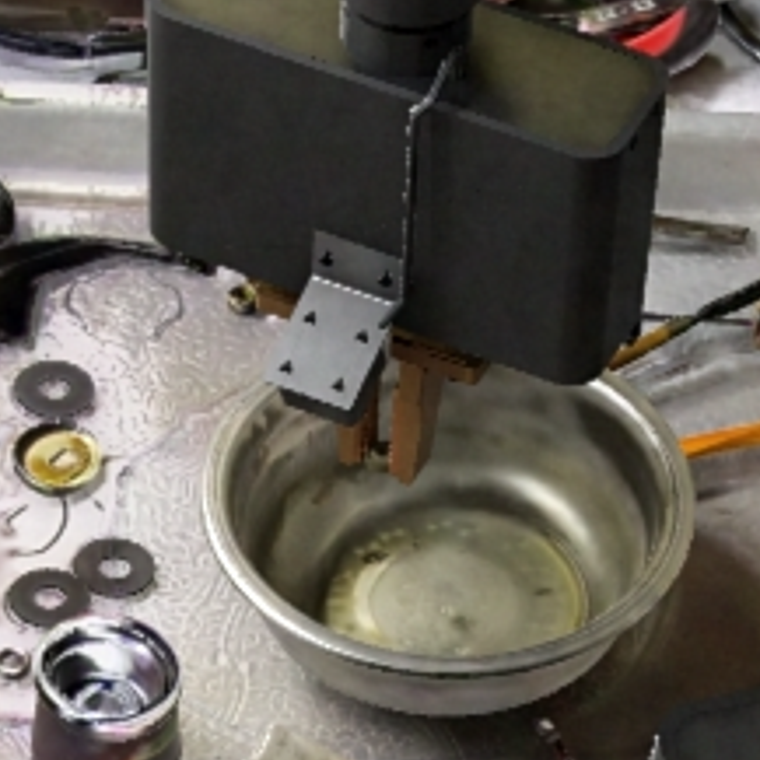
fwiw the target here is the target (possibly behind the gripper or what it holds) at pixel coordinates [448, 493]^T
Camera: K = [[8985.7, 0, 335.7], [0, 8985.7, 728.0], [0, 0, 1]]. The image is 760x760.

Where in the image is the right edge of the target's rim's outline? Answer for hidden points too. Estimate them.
(677, 508)

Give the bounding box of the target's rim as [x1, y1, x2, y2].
[221, 335, 672, 656]

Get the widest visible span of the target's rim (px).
453 px

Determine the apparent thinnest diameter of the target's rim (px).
319 px

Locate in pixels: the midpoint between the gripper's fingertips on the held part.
(385, 457)

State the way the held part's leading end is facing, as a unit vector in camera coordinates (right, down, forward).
[-0.04, 0.71, 0.70]

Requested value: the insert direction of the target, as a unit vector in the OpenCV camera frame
[-0.04, 0.69, 0.72]

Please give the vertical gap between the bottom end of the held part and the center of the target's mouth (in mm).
3 mm

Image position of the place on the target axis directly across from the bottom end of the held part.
(448, 485)

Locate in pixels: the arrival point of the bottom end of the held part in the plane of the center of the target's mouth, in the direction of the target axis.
(381, 469)

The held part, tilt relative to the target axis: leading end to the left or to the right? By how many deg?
Unclear from this view: somewhere between 26 degrees left and 8 degrees right. I'd look again from closer, or from another side.

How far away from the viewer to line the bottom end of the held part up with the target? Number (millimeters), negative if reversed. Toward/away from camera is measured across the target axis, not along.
-8

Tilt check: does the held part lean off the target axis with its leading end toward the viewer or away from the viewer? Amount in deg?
Can't tell exactly from this view: somewhere between 25 degrees toward and 8 degrees away. I'd look again from closer, or from another side.
